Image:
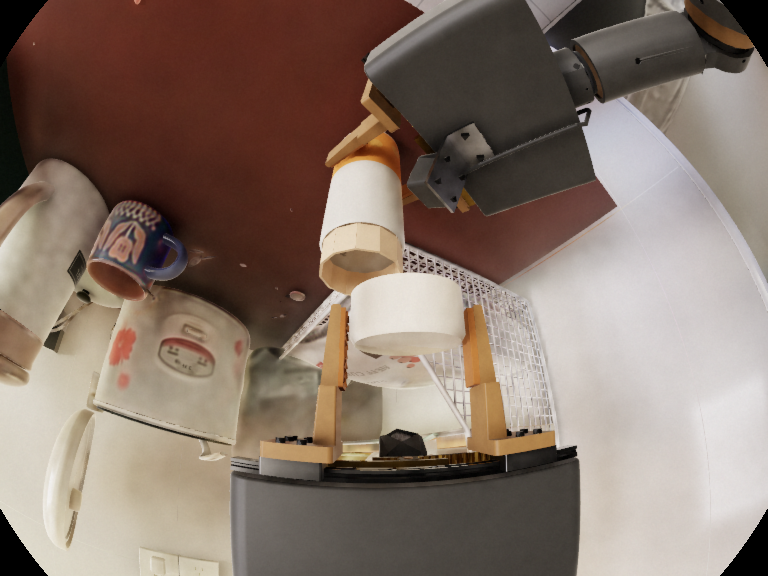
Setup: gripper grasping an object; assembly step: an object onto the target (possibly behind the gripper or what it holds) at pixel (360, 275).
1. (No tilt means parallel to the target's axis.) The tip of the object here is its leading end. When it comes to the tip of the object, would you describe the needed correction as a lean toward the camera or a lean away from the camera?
Away
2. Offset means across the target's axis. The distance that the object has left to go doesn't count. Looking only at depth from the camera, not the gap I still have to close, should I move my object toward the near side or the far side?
Toward the far side.
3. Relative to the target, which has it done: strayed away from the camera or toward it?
toward
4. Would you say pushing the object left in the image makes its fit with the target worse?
No
